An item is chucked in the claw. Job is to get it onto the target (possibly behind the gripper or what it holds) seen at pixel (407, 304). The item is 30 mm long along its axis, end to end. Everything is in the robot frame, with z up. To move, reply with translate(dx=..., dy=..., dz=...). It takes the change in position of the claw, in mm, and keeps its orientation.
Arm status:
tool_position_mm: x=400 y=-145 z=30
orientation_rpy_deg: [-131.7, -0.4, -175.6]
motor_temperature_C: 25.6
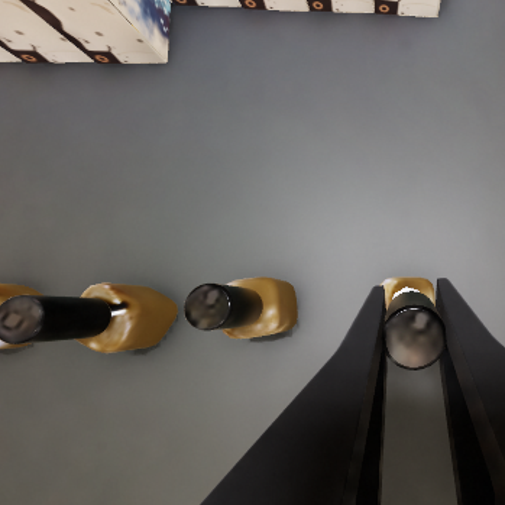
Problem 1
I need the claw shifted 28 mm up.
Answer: translate(dx=0, dy=0, dz=28)
